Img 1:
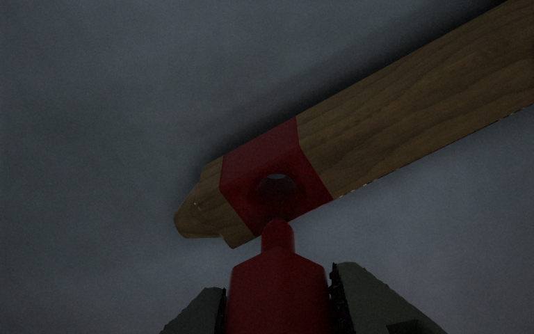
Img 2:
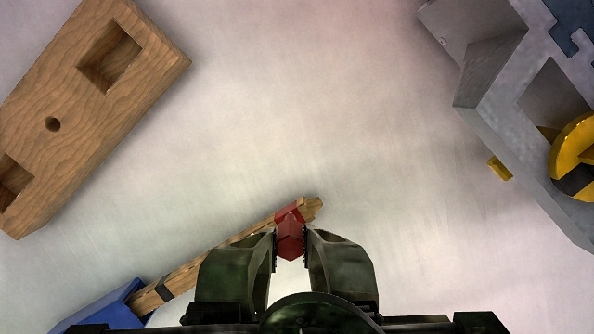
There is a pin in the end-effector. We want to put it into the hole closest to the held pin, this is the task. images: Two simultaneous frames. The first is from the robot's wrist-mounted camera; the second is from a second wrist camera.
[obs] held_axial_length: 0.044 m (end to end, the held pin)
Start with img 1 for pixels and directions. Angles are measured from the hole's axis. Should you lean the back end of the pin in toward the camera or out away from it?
away

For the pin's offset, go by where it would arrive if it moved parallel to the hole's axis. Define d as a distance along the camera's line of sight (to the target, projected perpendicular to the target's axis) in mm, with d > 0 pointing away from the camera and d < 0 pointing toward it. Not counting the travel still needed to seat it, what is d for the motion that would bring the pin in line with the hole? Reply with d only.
-7
